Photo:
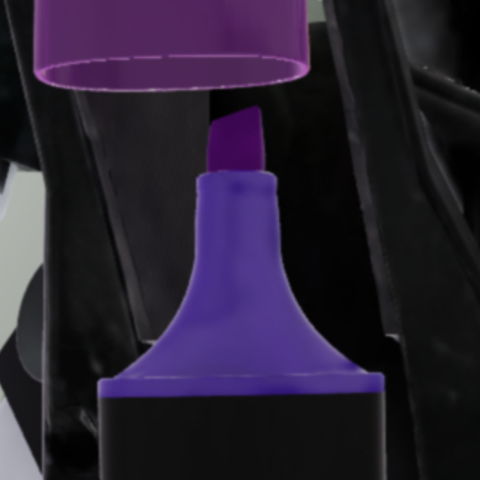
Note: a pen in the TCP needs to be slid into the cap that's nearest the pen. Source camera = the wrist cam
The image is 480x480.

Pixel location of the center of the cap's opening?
(172, 74)
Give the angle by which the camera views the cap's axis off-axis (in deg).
78°
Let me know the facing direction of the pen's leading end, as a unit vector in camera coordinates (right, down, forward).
[-0.02, -1.00, 0.00]
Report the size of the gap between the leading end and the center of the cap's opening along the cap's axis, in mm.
3.8 mm
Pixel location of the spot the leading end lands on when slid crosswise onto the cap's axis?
(173, 113)
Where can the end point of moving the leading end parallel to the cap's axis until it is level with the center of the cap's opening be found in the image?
(235, 67)
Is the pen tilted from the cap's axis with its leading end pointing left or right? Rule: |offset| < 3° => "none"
none
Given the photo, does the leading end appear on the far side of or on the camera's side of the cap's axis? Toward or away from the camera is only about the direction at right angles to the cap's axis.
Camera's side
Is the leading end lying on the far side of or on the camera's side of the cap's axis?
Camera's side
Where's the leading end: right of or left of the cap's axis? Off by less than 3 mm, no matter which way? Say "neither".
Right
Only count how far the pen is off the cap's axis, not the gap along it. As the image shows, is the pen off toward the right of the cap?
Yes
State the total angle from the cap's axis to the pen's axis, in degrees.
0°
